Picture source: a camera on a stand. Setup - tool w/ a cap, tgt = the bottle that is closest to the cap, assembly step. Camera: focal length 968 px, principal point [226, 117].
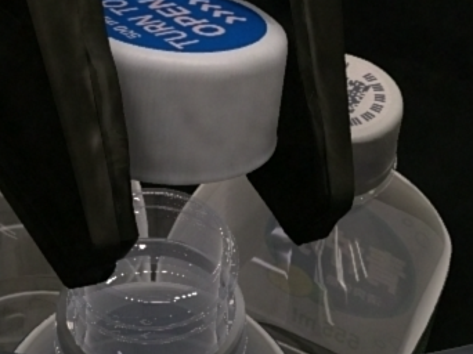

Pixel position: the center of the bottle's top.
[153, 240]
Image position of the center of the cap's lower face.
[164, 129]
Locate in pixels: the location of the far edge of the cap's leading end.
[164, 84]
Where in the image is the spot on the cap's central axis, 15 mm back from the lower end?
[174, 28]
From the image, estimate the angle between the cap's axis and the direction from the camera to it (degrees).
63.7 degrees
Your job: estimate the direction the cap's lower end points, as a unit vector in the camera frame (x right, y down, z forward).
[-0.11, 0.90, 0.43]
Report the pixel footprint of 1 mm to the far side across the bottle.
4.7
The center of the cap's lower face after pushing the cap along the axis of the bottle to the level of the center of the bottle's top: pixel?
[161, 250]
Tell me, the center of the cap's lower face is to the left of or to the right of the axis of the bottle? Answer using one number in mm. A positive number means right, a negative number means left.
1.2
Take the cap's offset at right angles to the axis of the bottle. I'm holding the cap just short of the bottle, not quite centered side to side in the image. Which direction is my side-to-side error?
Rightward.
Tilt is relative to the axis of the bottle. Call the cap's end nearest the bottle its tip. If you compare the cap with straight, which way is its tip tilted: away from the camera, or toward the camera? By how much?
Toward the camera, 13.6 degrees
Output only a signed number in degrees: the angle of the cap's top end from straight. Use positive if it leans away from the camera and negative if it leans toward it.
13.6
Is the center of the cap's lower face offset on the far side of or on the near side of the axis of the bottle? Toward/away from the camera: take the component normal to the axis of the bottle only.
near side
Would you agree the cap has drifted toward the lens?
Yes
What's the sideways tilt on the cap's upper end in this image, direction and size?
Right, 3.0°
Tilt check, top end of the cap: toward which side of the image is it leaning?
Right
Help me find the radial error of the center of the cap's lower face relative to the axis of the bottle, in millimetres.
2.4 mm
